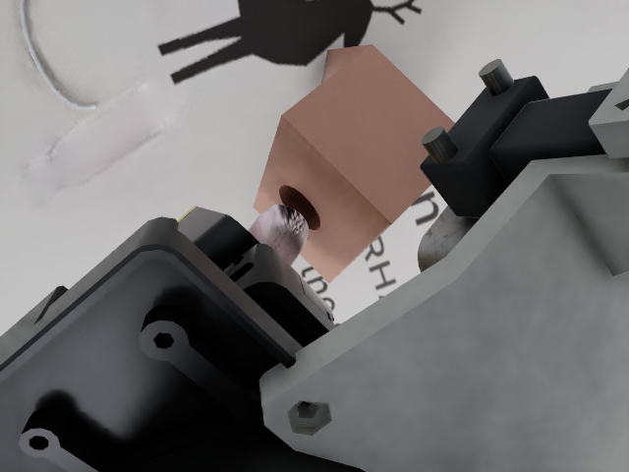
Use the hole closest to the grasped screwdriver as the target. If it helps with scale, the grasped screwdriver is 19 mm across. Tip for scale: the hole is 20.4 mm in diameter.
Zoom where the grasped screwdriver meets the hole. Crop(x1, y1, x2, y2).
crop(230, 150, 330, 250)
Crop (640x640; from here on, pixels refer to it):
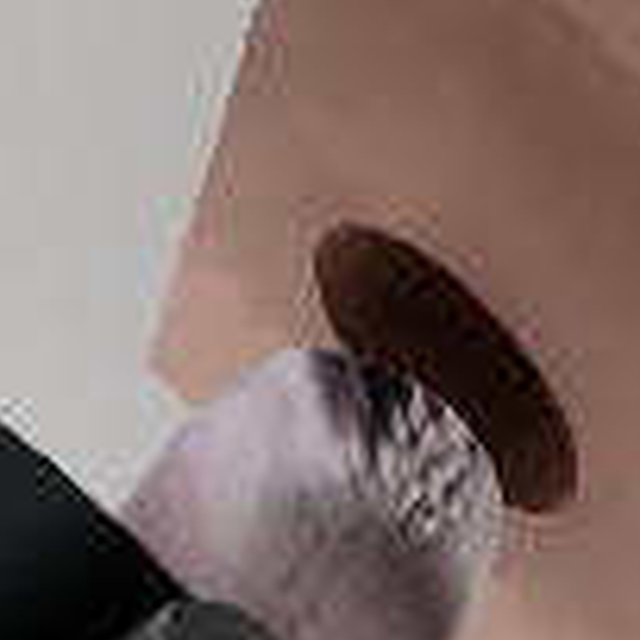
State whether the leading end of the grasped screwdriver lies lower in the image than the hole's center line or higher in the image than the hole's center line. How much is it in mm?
lower, 0.5 mm
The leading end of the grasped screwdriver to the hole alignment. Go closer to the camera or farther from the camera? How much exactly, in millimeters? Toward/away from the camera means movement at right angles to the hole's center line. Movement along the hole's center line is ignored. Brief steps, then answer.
Leading end at [389, 432], hole at [444, 371]
Gap along the axis ≈ 5.0 mm
Pushed straight in, it lands at [450, 377]
Its miss has a component of 1.0 px closer to the camera
Scale that way ≈ 7.06 px/mm
Offset = 1.0 / 7.06 = 0.1 mm
Answer: farther, 0.1 mm
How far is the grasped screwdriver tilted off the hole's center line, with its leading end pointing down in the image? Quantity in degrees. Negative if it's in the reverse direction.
-11
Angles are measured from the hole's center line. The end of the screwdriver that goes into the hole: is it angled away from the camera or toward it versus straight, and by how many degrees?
Away from the camera, 11°
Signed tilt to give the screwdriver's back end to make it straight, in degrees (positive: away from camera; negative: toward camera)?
+11°
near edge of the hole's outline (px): [500, 320]
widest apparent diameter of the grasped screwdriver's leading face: 278 px
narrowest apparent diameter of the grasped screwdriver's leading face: 150 px
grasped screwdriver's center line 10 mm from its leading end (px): [301, 560]
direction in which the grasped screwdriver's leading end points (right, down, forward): [0.46, -0.71, 0.54]
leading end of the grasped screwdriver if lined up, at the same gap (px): [383, 426]
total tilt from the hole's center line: 16°
